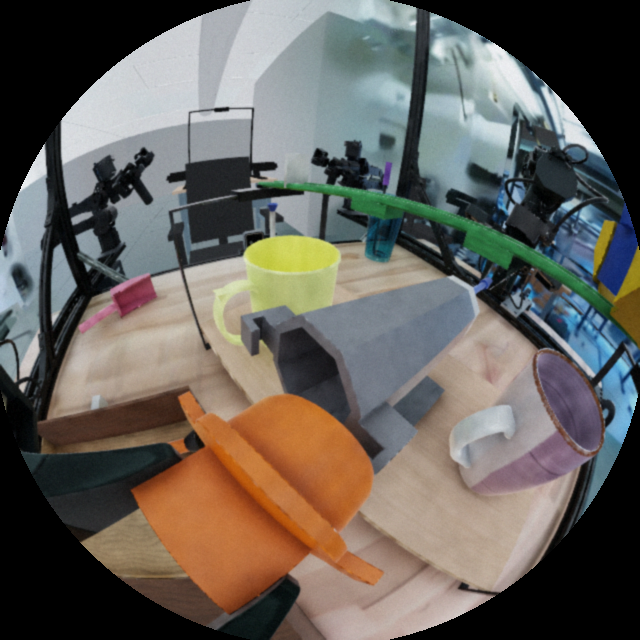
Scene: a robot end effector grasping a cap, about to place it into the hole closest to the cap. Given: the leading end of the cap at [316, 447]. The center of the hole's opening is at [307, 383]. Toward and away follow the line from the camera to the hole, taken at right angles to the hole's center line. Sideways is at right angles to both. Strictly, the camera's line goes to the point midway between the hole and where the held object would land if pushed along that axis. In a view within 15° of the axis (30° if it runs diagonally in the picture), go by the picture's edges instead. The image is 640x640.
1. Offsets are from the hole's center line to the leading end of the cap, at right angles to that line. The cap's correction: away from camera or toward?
Away from the camera.
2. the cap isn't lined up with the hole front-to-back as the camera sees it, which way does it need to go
back, away from the camera
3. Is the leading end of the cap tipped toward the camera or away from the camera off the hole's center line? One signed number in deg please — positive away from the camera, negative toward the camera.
5
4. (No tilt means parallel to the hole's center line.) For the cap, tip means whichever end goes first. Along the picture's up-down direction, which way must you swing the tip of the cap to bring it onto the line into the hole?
Downward
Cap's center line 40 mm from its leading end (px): [195, 542]
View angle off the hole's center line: 62°
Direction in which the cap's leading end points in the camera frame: [0.63, -0.32, 0.71]
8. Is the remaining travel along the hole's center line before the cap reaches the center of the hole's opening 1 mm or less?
No
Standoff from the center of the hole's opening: 14.8 mm
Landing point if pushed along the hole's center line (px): [354, 422]
